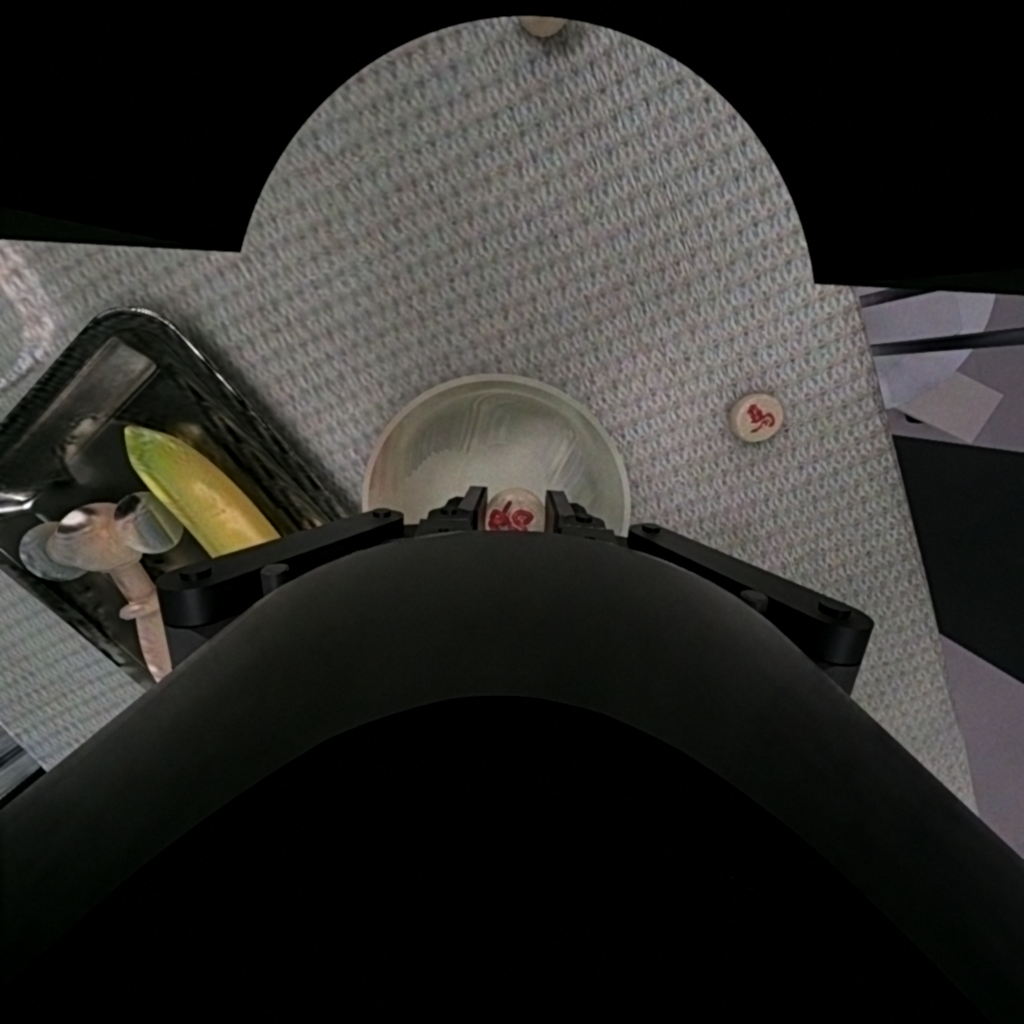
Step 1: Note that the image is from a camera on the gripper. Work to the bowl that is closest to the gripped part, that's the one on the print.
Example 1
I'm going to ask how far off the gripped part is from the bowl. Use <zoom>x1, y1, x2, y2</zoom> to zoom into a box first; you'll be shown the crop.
<zoom>170, 270, 680, 780</zoom>
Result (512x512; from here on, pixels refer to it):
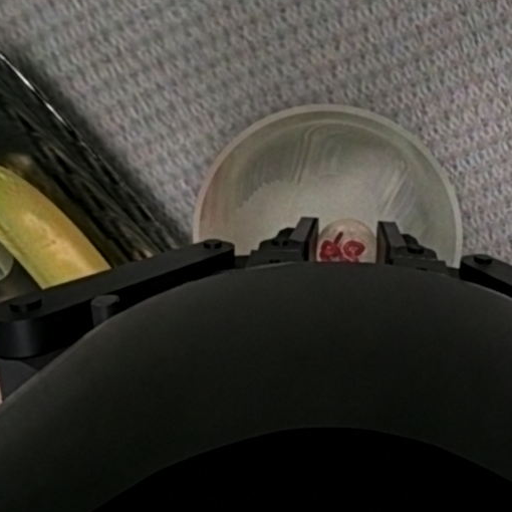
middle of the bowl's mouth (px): (326, 245)
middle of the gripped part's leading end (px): (346, 245)
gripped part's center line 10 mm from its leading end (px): (346, 254)
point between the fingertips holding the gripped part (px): (346, 248)
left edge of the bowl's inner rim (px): (199, 225)
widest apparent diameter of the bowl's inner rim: 256 px
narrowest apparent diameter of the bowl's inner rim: 244 px
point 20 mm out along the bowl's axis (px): (323, 259)
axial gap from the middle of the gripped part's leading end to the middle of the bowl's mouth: 15.7 mm
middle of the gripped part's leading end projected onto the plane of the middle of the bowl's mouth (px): (347, 234)
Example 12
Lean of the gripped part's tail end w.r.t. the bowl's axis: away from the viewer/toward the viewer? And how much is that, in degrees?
away, 3.8°
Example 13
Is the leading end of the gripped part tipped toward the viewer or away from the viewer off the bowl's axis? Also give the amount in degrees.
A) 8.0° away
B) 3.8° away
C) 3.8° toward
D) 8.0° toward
C
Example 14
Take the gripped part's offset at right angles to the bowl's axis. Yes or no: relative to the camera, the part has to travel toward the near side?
No
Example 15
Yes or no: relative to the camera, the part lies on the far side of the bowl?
No
